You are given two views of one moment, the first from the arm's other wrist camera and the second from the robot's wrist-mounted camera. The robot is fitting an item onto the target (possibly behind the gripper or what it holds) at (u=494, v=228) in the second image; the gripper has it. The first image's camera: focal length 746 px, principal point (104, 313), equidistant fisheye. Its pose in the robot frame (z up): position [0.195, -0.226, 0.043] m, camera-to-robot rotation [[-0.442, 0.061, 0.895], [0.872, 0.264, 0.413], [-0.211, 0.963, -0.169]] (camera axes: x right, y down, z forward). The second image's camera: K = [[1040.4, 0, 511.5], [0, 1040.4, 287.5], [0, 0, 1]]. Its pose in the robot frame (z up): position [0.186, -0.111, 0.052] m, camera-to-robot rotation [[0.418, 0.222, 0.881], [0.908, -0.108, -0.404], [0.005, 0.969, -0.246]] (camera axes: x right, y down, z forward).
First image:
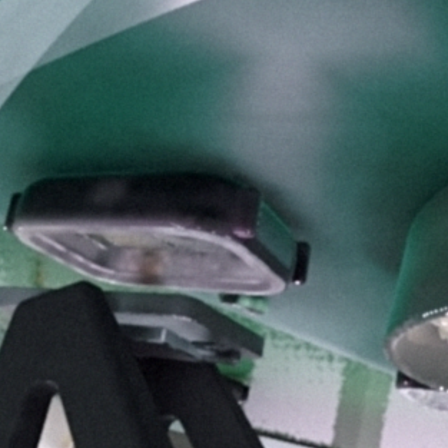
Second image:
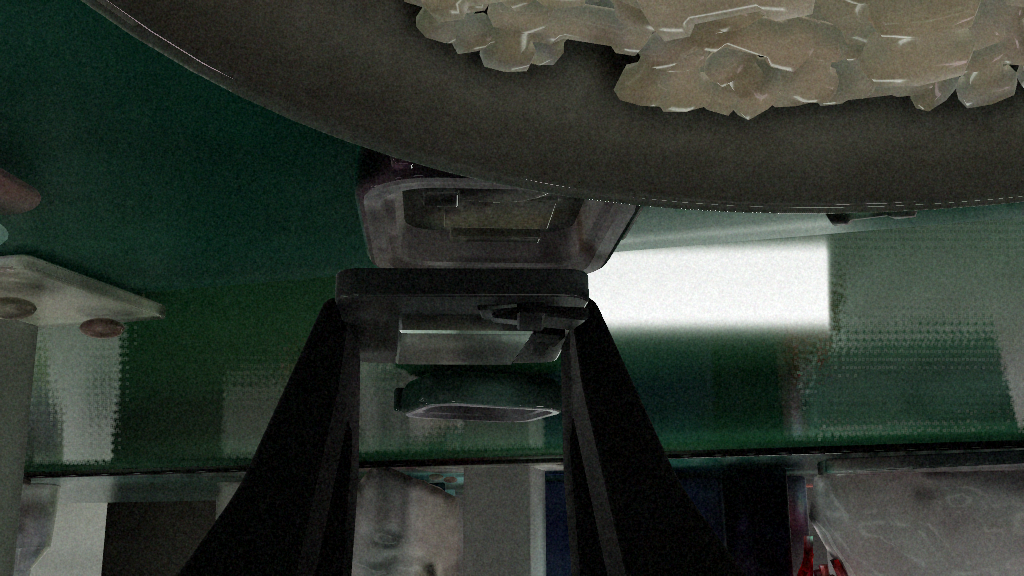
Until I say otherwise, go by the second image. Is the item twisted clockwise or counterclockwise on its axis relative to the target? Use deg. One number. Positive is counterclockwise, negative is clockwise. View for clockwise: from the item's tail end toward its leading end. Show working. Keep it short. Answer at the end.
Across its leading end, its midline runs from (347, 309) to (571, 309)
Matched to the target, that would run from (347, 309) to (570, 309)
So it's rolled about 1° counterclockwise
Answer: 1
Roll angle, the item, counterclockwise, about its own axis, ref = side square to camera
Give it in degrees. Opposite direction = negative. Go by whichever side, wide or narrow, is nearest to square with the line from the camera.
-1
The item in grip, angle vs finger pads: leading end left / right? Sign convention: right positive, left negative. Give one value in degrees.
0
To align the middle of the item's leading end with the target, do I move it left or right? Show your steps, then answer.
Leading end at (460, 309), target at (494, 228)
Gap along the axis ≈ 11.6 mm
Pushed straight on, it lands at (460, 224)
Its miss has a component of 34.1 px left
Scale that way ≈ 7.5 px/mm
Offset = 34.1 / 7.5 = 4.5 mm
Answer: right
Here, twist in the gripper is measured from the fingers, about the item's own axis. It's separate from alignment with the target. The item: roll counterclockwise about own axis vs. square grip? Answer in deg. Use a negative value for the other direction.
-1
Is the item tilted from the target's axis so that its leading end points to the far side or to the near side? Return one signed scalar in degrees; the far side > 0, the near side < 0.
1
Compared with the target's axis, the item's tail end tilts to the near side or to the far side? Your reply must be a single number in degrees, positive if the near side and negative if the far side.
1
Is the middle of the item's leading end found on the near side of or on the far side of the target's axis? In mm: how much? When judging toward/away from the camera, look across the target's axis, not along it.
1.6 mm to the near side
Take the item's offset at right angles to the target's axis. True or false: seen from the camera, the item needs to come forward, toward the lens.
False
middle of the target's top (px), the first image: (151, 255)
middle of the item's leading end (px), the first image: (131, 313)
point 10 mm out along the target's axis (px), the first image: (140, 310)
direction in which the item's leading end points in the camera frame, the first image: [0.19, -0.97, 0.18]
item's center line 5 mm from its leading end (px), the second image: (460, 347)
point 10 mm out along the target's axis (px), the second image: (494, 300)
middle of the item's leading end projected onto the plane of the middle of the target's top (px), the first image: (145, 246)
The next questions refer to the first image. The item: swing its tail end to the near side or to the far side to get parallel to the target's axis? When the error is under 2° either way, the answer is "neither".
neither
